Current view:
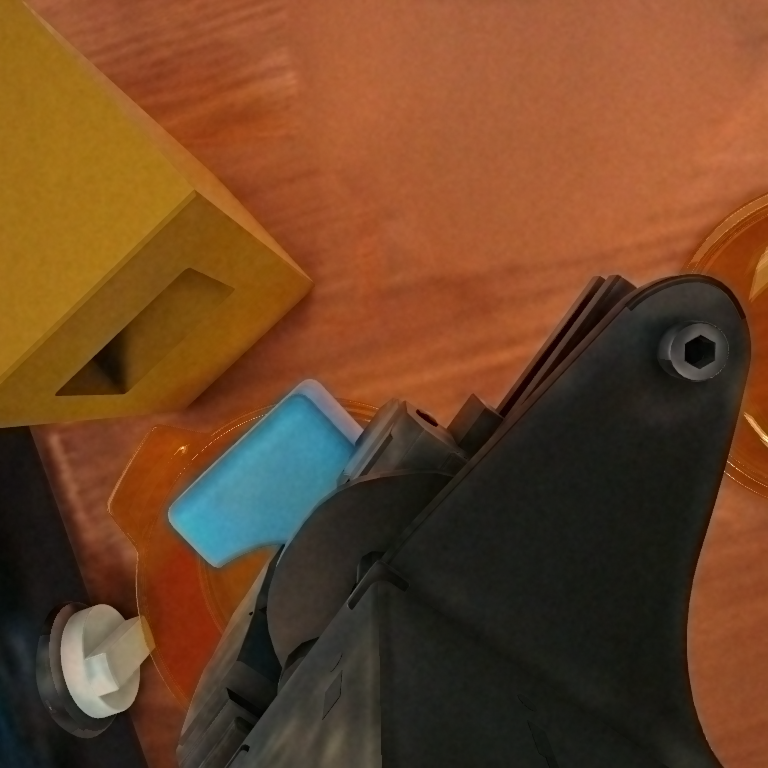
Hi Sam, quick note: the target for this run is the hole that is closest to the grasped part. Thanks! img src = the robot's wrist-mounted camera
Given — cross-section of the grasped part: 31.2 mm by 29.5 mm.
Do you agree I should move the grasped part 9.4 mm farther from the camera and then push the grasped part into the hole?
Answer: Not yet. Swing the grasped part's back end 8° closer to the camera, pivoting on its leading end. Then make that move, and guide it straight in.
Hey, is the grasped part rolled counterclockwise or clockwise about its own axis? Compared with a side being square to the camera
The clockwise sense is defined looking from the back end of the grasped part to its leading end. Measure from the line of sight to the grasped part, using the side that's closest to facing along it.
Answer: Counterclockwise
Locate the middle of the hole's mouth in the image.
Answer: (153, 337)
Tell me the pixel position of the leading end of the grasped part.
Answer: (242, 437)
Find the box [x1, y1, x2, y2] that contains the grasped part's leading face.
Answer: [160, 373, 310, 514]
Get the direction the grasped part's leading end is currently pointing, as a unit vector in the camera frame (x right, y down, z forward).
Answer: [-0.68, -0.73, -0.08]
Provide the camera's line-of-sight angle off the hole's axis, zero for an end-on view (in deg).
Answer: 73
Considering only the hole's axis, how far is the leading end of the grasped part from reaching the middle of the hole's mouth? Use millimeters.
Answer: 27.6 mm
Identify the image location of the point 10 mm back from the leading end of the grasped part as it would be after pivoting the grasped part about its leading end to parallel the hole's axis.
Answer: (279, 478)
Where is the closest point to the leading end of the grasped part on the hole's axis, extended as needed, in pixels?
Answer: (247, 441)
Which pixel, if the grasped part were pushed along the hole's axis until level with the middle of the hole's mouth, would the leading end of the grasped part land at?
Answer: (142, 326)
